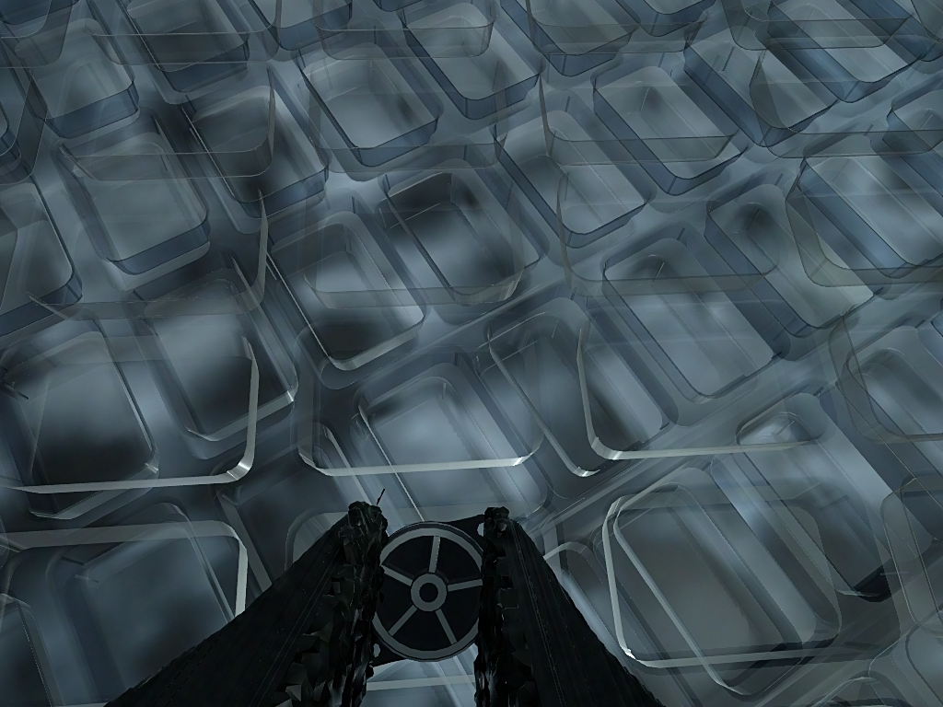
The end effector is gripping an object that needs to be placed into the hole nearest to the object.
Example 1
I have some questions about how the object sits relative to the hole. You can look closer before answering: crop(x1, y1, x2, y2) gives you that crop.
crop(110, 137, 680, 707)
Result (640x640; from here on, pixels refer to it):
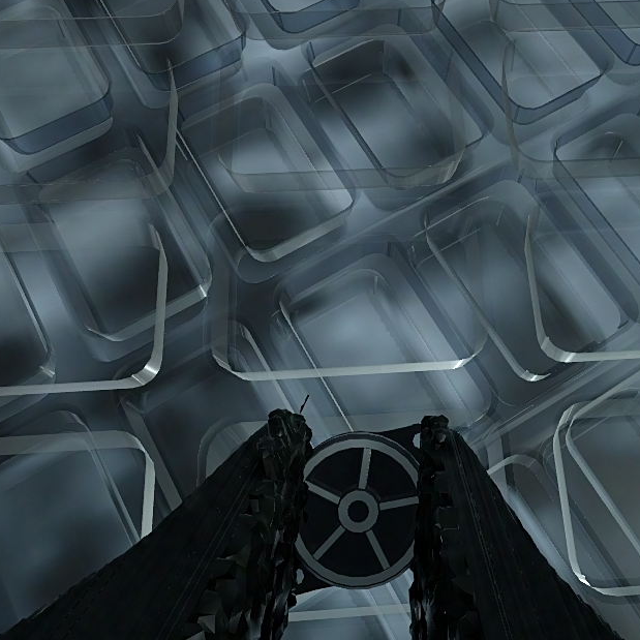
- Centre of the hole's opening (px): (357, 509)
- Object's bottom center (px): (360, 504)
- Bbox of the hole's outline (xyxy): [196, 402, 524, 631]
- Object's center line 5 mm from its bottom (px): (358, 509)
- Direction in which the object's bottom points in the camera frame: [-0.03, 0.21, 0.98]

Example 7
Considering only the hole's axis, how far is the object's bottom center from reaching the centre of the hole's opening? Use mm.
Unclear when looking along the axis: roughly 0 to 12 mm. A side view would help.
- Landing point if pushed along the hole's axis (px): (360, 506)
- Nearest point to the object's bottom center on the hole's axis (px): (357, 507)
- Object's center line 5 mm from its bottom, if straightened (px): (359, 500)

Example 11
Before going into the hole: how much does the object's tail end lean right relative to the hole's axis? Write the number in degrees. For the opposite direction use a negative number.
-0.5

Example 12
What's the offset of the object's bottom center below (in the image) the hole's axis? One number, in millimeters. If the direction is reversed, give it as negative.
0

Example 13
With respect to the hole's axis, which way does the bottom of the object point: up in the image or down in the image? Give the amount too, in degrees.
12.4° up

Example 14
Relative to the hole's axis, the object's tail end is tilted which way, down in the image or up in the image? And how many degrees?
12.4° down
